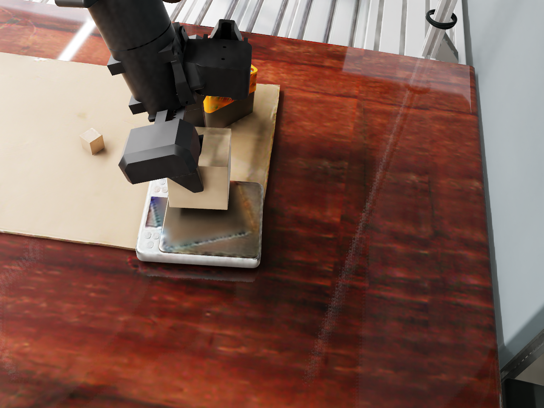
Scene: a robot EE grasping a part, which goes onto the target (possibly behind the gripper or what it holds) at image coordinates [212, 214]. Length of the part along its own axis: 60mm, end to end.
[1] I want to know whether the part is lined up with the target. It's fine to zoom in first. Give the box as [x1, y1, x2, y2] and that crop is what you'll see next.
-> [70, 120, 300, 350]
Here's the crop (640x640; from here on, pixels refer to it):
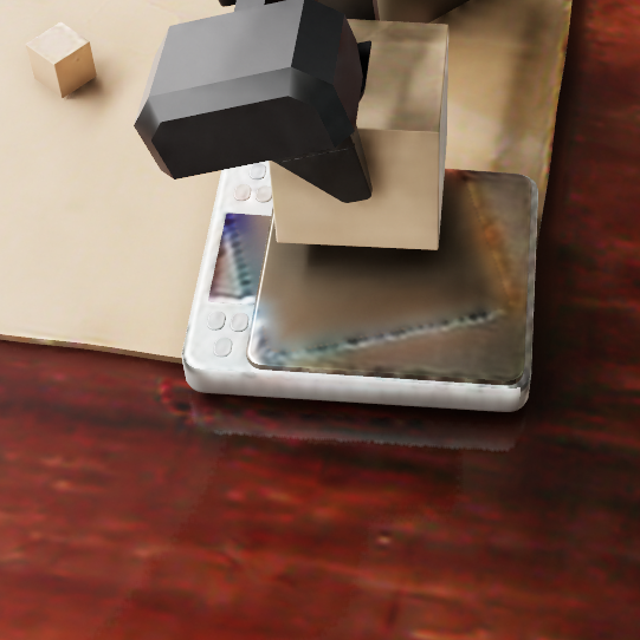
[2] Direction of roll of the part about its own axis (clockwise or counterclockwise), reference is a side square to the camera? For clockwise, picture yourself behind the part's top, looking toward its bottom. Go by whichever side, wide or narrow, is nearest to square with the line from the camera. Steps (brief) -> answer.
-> Across its bottom, its midline runs from (286, 186) to (442, 194)
Square to the camera, that would run from (286, 193) to (442, 188)
So it's rolled about 7° clockwise
Answer: Clockwise
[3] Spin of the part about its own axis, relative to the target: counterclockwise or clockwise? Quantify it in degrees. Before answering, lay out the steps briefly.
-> Across its bottom, its midline runs from (286, 186) to (442, 194)
Matched to the target, that would run from (287, 186) to (442, 195)
So it's rolled about 1° counterclockwise
Answer: 1 deg counterclockwise
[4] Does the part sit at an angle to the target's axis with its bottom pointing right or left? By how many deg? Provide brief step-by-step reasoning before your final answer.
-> Bottom at (365, 190)
30 mm back along its center line: (362, 133)
If it were straight, that would be at (364, 137)
The difference has a component of 1.3 px left
At about 2.74 px/mm, that's 1.3 / 2.74 = 0.5 mm
Its top leans asin(0.5 / 30) = 1° that way, so its bottom points right
Answer: 1 deg right
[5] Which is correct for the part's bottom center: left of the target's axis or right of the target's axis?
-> Left
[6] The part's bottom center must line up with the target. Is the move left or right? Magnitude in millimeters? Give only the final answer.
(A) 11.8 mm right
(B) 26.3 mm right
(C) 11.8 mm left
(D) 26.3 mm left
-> A
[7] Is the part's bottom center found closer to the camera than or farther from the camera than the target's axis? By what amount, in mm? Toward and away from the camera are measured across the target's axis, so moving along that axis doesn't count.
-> 26.9 mm farther
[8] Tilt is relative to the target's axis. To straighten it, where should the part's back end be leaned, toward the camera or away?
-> It should be leaned toward the camera.
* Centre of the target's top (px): (396, 262)
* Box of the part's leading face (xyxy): [276, 134, 447, 250]
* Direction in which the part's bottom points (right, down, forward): [-0.07, 0.69, 0.72]
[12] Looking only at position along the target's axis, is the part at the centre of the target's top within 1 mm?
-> No
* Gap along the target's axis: 10.5 mm
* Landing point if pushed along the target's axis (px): (365, 208)
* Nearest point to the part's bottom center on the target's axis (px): (396, 245)
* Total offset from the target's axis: 29.4 mm
